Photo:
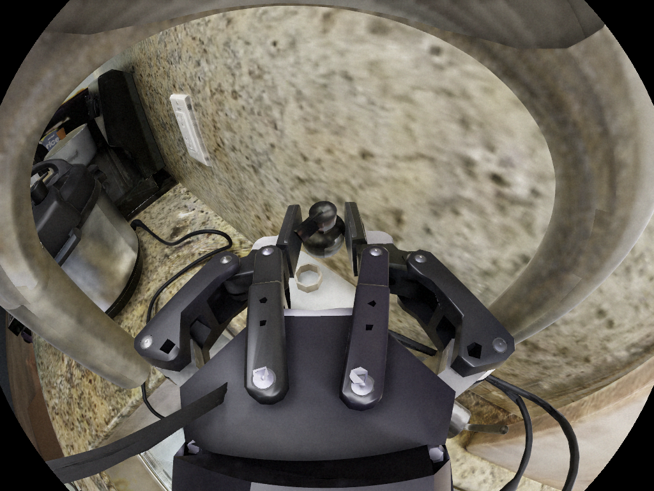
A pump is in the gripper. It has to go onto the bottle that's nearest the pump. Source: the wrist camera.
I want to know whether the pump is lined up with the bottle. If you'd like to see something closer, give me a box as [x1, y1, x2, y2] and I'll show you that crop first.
[250, 150, 400, 300]
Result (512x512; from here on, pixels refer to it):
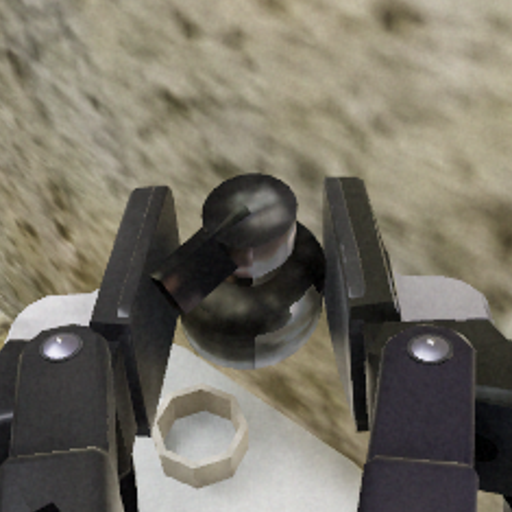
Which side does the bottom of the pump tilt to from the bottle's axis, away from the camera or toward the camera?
Away
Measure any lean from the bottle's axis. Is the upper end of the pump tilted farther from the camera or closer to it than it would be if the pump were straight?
closer
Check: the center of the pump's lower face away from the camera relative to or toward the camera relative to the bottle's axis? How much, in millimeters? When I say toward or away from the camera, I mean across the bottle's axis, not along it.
Away, 6 mm
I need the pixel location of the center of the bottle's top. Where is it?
[198, 424]
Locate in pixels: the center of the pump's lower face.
[251, 308]
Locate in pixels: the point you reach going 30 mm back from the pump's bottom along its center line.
[249, 209]
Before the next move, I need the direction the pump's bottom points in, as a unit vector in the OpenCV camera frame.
[0.00, 0.46, 0.89]
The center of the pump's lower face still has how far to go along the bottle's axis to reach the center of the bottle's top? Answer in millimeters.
28 mm
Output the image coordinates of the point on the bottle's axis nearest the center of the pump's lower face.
[186, 339]
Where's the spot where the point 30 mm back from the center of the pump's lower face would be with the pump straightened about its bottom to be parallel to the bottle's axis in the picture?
[247, 183]
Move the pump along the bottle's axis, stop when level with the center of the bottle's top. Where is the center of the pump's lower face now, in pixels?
[254, 396]
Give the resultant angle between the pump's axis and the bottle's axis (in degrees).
10 degrees
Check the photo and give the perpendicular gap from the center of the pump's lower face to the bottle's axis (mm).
13 mm
